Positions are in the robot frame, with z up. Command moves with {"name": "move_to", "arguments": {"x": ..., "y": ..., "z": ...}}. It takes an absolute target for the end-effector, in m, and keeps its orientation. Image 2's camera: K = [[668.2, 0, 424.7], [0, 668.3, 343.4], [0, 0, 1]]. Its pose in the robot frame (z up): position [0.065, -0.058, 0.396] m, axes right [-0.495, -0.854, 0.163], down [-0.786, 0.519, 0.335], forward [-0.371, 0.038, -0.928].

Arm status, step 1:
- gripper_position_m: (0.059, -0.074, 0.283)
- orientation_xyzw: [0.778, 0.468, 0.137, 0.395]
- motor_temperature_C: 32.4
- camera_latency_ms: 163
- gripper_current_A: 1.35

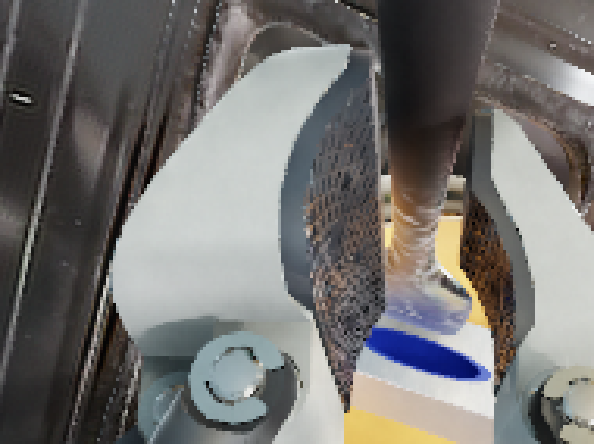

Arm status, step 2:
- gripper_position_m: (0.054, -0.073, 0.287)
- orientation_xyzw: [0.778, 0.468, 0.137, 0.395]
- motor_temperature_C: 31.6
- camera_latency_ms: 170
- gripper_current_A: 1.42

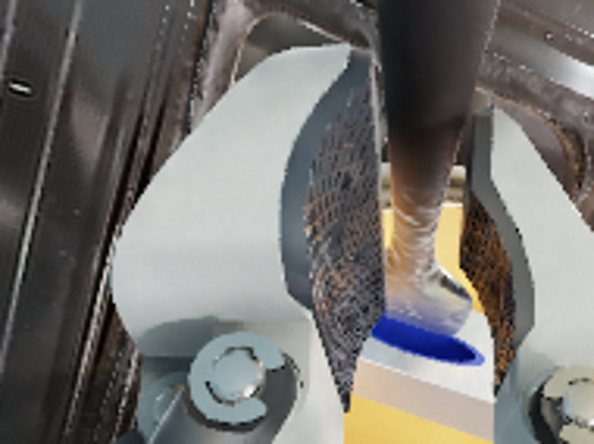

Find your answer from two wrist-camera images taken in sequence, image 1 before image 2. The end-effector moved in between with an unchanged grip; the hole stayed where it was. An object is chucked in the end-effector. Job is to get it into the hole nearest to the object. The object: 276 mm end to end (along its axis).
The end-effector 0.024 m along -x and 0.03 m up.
{"name": "move_to", "arguments": {"x": 0.030, "y": -0.073, "z": 0.317}}

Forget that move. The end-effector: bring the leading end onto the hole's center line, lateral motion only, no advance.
{"name": "move_to", "arguments": {"x": 0.049, "y": -0.074, "z": 0.291}}

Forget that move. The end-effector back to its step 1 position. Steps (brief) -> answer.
Now at (0.054, -0.073, 0.287)
Move by (0.005, -0.001, -0.004)
x: 0.054 + 0.005 = 0.059
y: -0.073 - 0.001 = -0.074
z: 0.287 - 0.004 = 0.283
Final answer: {"name": "move_to", "arguments": {"x": 0.059, "y": -0.074, "z": 0.283}}
